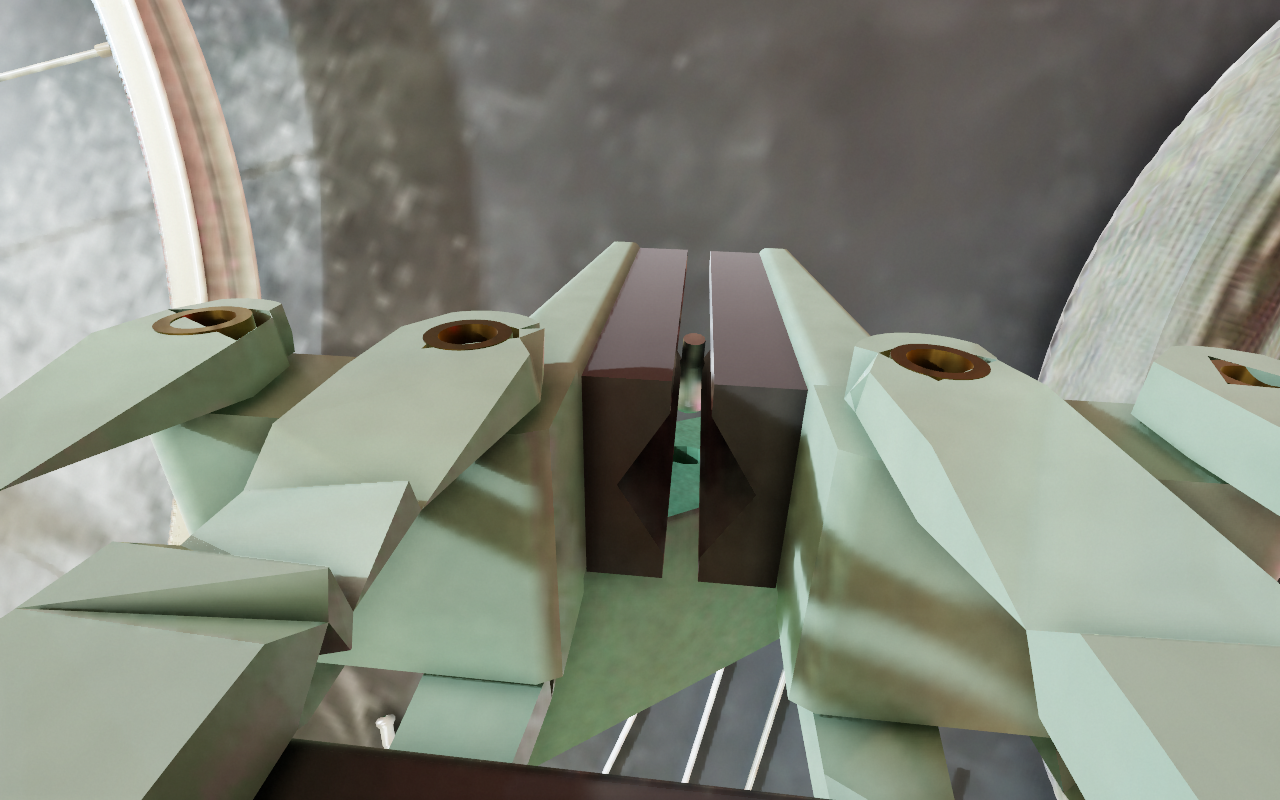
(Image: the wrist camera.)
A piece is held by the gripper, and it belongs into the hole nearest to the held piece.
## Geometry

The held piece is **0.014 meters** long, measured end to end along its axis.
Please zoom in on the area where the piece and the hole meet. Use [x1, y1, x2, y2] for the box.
[490, 230, 730, 470]
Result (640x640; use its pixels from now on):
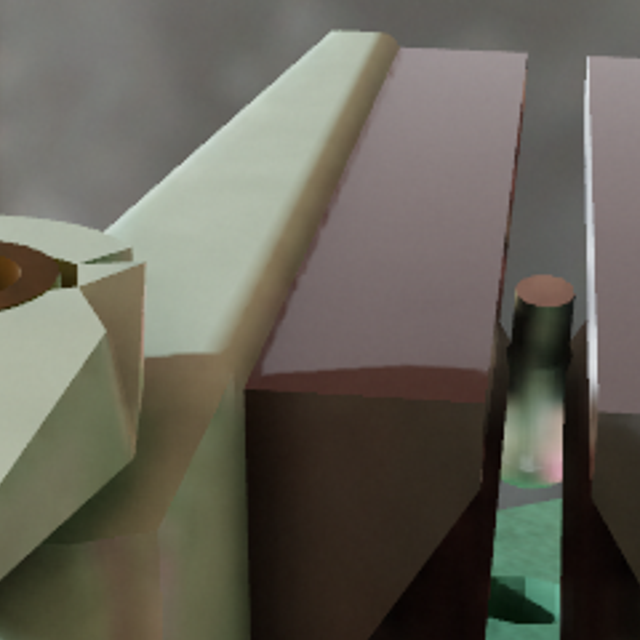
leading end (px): (529, 466)
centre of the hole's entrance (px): (521, 599)
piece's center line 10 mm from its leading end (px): (540, 339)
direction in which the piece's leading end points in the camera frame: [-0.02, 0.78, 0.62]
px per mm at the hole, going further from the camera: 5.6
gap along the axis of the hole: 9.4 mm
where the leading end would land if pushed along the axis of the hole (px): (517, 599)
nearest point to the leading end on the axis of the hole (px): (533, 466)
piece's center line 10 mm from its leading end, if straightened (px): (542, 316)

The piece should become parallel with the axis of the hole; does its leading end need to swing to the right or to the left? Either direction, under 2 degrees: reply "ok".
ok

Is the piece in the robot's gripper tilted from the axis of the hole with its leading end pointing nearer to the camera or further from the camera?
further

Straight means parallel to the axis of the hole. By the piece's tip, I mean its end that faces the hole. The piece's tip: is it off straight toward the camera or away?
Away, by 21°.

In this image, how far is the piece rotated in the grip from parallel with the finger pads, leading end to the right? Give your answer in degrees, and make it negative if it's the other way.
-1
